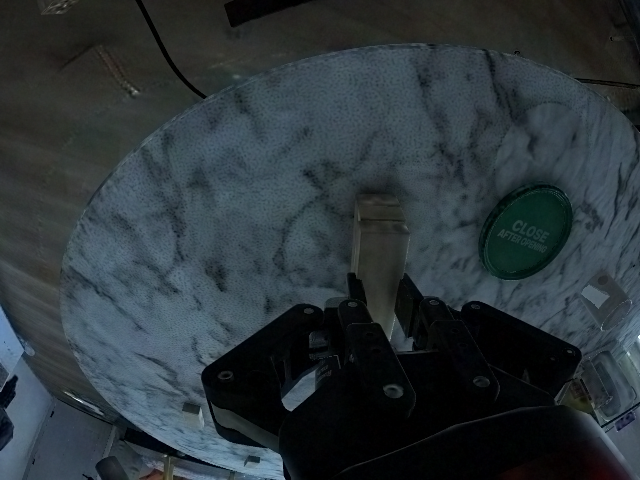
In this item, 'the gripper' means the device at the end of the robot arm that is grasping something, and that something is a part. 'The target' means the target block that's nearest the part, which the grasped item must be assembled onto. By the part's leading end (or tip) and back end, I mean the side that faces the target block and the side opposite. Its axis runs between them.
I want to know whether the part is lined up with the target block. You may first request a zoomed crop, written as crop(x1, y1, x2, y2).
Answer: crop(280, 150, 490, 360)
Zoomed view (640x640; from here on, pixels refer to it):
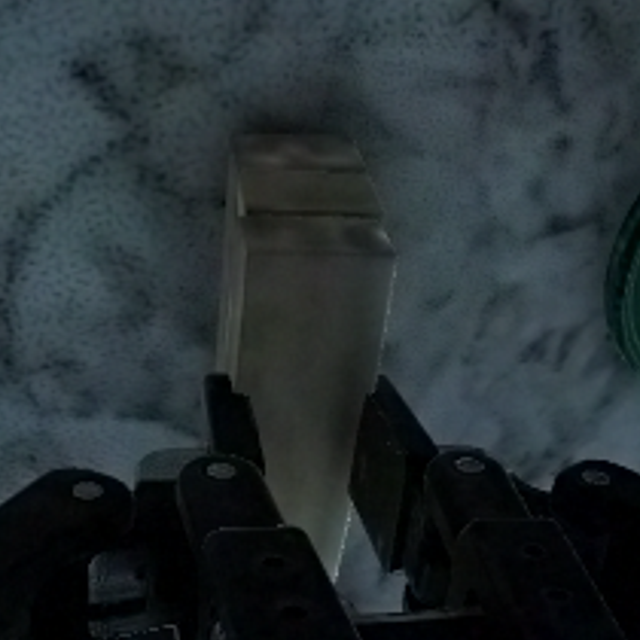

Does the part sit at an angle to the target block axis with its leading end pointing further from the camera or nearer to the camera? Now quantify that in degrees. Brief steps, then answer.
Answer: If it were straight, the part would be seen about 43° from end-on
It's seen about 36° from end-on
Its back end leans 43 - 36 = 7° nearer to the camera, so its leading end points further from the camera
Answer: further, 7°

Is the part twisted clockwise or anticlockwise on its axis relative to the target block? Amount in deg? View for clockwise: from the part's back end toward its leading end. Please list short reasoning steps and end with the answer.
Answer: Across its leading end, its midline runs from [222, 397] to [350, 397]
Matched to the target block, that would run from [222, 398] to [350, 396]
So it's rolled about 1° clockwise
Answer: clockwise, 1°

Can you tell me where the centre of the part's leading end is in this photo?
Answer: [287, 397]

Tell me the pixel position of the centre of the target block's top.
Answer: [295, 377]

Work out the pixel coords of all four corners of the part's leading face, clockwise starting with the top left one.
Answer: [237, 213], [378, 217], [323, 539], [209, 541]

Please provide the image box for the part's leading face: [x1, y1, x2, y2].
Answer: [209, 213, 378, 541]

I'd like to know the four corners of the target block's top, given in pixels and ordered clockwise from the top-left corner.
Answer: [243, 209], [388, 210], [331, 503], [217, 507]

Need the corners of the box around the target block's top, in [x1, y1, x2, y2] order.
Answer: [217, 209, 388, 507]

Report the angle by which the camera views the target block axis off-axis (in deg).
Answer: 42°

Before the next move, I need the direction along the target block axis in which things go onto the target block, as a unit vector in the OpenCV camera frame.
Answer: [0.00, -0.57, 0.82]

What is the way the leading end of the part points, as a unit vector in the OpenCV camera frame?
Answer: [0.01, -0.45, 0.89]

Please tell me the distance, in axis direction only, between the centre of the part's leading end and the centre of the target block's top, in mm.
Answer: 5.2 mm

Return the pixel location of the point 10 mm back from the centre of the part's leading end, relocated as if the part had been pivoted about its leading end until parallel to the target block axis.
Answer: [294, 433]

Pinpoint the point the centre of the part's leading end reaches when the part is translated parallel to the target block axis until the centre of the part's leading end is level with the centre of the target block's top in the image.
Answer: [283, 379]
